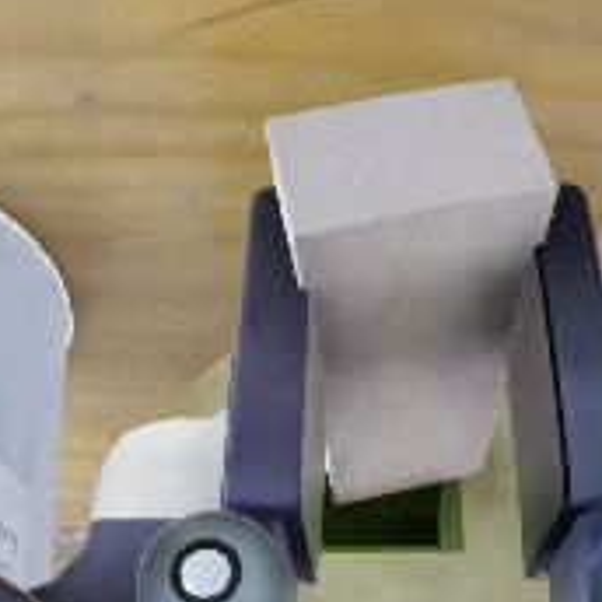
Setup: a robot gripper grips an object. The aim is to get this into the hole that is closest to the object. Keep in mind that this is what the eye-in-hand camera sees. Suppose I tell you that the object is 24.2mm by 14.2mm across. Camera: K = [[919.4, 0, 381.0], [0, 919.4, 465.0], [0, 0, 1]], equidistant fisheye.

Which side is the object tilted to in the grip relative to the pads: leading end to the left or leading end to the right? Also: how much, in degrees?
0.6° right
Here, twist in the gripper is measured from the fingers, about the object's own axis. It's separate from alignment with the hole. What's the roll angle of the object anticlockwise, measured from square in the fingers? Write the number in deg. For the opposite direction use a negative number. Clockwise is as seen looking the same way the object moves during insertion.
12.9
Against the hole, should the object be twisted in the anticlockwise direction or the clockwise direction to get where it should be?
clockwise
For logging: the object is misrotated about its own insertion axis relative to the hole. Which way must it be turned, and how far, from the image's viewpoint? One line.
clockwise 12.4 degrees
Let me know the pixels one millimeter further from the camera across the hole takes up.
4.8
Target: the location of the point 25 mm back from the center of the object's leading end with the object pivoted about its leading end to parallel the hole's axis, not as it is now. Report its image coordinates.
x=404, y=356
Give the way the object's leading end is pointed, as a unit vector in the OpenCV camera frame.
[0.00, 0.34, 0.94]
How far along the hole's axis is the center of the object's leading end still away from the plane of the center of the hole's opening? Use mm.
17.6 mm
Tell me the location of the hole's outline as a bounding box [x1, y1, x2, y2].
[290, 454, 454, 546]
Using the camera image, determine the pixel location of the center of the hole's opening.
x=371, y=499
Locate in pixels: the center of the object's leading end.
x=398, y=449
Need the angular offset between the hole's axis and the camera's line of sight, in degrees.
28.7
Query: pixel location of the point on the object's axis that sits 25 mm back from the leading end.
x=400, y=385
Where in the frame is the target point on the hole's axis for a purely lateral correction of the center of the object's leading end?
x=373, y=447
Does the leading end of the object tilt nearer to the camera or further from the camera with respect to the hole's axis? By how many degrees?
10.8° further
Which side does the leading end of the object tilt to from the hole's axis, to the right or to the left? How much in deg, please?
1.0° right
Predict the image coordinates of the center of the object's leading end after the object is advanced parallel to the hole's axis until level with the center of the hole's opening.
x=394, y=500
